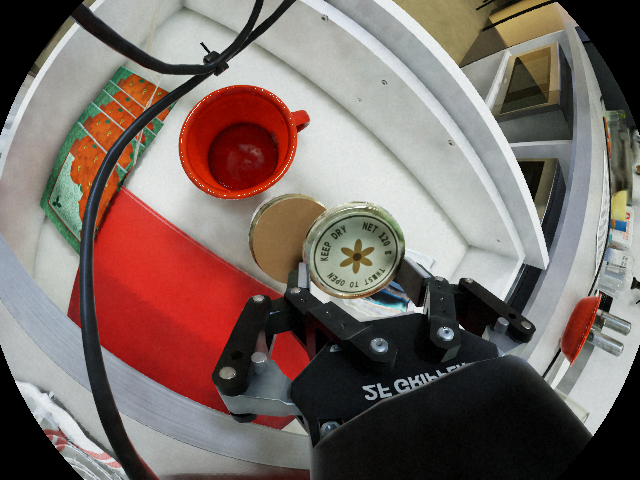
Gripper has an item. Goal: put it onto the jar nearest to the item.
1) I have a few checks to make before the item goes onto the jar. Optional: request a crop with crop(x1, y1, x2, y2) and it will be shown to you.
crop(170, 120, 480, 430)
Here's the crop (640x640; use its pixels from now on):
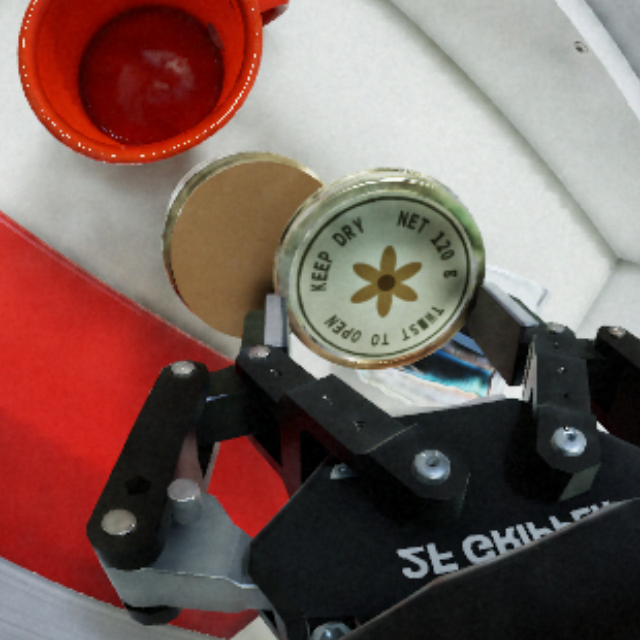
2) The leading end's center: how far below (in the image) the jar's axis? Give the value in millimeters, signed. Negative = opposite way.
4.1
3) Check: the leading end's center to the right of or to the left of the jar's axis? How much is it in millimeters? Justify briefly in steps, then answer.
Leading end at (381, 272), jar at (263, 253)
Gap along the axis ≈ 21.5 mm
Pushed straight on, it lands at (358, 259)
Its miss has a component of 96.3 px right
Scale that way ≈ 2.59 px/mm
Offset = 96.3 / 2.59 = 37.2 mm
So: right, 37.2 mm
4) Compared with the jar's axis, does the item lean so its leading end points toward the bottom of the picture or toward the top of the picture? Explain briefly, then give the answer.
Leading end at (381, 272)
10 mm back along its center line: (387, 285)
If it were straight, that would be at (393, 279)
The difference has a component of 5.7 px toward the bottom of the picture
At about 2.97 px/mm, that's 5.7 / 2.97 = 1.9 mm
Its back end leans asin(1.9 / 10) = 11° that way, so its leading end points toward the top of the picture
So: up
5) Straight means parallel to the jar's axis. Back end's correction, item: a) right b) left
a
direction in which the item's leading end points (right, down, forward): [-0.07, -0.38, 0.92]
